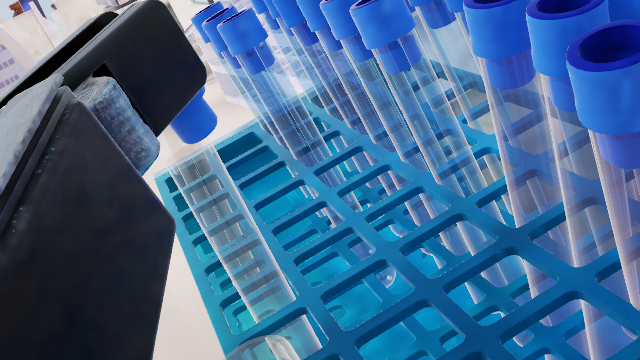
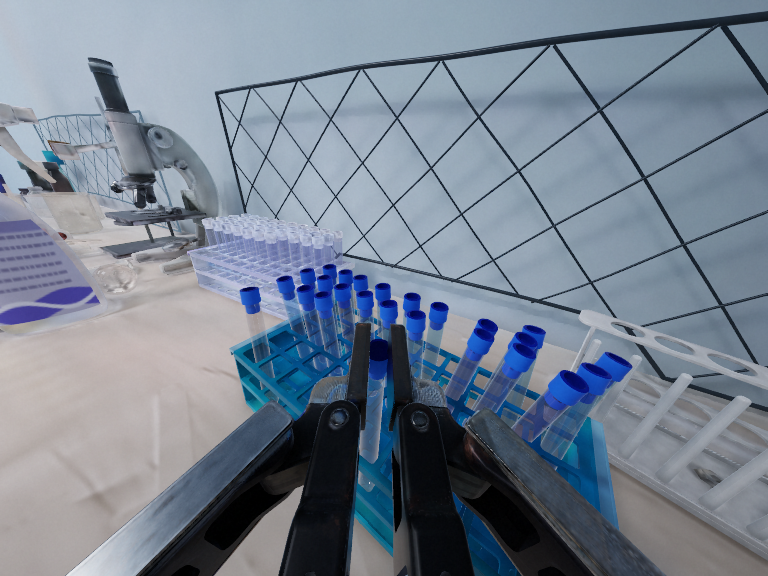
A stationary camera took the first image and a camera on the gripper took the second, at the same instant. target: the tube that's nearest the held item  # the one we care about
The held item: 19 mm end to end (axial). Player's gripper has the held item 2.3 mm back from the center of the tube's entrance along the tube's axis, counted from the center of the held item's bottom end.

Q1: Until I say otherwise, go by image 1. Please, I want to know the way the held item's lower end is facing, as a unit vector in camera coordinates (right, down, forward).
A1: [0.50, 0.70, 0.51]
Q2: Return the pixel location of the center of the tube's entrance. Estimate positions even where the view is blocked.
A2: (187, 152)
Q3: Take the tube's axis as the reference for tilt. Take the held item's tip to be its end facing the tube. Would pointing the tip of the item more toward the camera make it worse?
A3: No
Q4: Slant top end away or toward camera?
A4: away
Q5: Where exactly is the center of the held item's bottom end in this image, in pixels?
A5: (201, 131)
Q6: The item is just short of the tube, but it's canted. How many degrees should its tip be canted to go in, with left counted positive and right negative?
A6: +9°
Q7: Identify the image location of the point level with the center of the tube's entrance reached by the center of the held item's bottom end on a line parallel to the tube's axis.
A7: (206, 139)
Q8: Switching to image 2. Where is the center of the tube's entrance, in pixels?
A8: (372, 382)
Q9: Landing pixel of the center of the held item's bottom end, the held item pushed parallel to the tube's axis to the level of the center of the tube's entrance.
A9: (376, 375)
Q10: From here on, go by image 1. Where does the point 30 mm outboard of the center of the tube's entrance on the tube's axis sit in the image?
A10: (121, 34)
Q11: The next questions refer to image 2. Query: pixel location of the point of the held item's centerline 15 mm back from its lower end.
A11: (378, 354)
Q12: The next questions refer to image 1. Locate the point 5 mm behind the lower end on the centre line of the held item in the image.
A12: (189, 115)
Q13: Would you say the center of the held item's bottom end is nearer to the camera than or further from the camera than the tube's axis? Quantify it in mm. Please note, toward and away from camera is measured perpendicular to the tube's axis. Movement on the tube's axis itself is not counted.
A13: Further, 2 mm
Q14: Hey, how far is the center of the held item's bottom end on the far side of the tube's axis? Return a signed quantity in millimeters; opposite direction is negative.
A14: 2
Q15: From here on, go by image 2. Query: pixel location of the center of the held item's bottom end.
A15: (376, 372)
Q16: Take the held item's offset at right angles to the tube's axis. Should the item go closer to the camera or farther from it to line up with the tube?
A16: Closer
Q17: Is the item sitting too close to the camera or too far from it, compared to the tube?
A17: Too far
